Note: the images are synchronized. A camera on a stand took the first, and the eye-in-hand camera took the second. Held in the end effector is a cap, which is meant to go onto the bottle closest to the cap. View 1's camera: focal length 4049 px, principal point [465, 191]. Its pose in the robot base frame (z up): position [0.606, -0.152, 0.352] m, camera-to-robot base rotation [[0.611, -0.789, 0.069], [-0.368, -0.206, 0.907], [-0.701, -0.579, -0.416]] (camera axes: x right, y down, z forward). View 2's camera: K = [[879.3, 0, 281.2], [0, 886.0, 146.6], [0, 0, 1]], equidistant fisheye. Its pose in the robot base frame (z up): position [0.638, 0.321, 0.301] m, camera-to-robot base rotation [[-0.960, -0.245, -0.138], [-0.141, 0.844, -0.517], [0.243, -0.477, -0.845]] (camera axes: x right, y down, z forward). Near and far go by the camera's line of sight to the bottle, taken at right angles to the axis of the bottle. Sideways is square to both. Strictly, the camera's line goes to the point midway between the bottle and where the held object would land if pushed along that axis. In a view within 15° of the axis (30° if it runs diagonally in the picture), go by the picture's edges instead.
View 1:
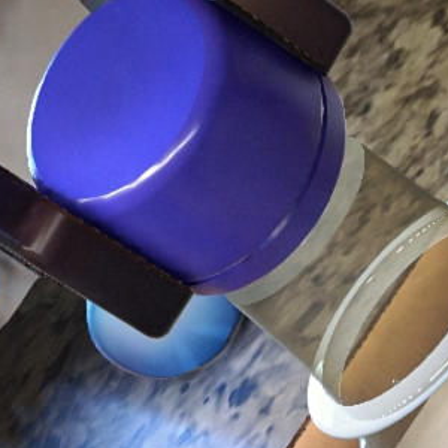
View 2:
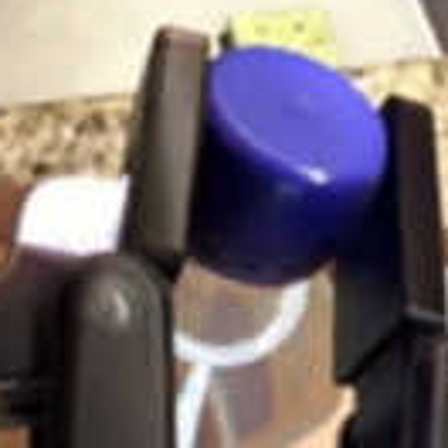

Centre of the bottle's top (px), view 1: [292, 219]
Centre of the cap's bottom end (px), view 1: [245, 175]
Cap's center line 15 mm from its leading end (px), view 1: [157, 119]
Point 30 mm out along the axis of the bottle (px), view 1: [93, 59]
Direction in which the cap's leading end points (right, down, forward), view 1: [0.60, 0.40, 0.69]
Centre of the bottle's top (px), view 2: [237, 232]
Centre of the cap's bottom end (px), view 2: [244, 211]
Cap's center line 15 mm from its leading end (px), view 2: [280, 140]
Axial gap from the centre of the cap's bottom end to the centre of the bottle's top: 7.7 mm
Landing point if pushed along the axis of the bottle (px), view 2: [234, 231]
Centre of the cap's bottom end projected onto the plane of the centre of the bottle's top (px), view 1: [295, 215]
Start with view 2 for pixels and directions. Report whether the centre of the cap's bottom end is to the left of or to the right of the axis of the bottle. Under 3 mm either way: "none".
none
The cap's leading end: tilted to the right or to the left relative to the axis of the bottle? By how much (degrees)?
1 degree left
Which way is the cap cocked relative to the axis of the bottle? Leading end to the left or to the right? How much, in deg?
1 degree left
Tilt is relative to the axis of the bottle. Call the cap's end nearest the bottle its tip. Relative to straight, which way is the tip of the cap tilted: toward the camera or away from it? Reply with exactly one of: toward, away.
toward
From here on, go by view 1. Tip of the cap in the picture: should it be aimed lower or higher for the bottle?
lower
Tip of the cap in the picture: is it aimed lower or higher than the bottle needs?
higher
